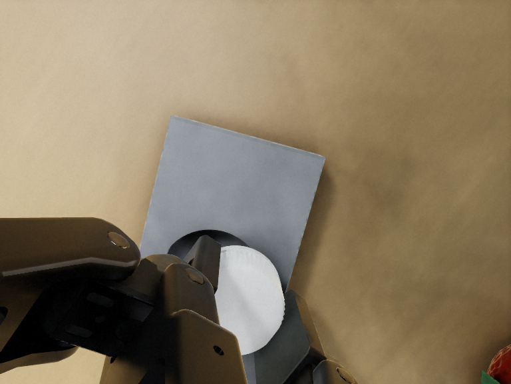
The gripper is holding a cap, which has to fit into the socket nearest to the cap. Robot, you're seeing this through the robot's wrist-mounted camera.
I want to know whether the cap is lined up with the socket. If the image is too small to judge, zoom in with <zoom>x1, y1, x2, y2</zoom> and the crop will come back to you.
<zoom>80, 74, 390, 384</zoom>
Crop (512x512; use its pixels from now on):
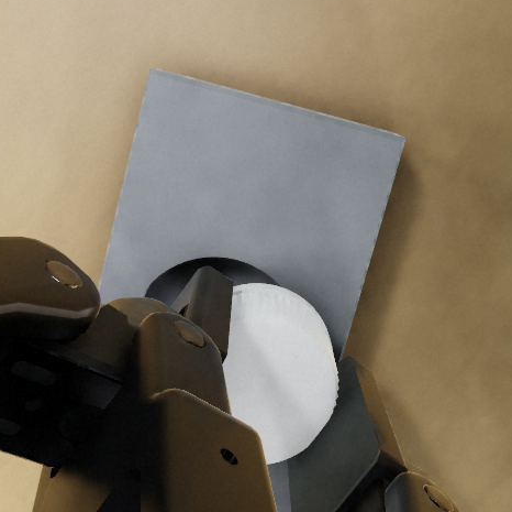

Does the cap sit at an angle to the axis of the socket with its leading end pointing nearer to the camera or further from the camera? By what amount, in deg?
1 deg nearer

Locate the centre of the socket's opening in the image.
(215, 342)

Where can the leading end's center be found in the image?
(255, 356)

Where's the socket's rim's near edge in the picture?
(236, 259)

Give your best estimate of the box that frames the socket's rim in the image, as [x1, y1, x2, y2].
[128, 257, 303, 425]

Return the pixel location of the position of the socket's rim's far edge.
(195, 423)

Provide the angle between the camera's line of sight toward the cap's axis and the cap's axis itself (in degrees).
23

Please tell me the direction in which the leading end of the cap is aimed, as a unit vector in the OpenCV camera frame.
[-0.06, -0.18, 0.98]

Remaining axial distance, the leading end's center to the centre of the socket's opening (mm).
1.8 mm

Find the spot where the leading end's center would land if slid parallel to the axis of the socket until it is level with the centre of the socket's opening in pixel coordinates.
(256, 352)

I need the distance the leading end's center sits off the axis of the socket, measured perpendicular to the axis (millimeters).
8.8
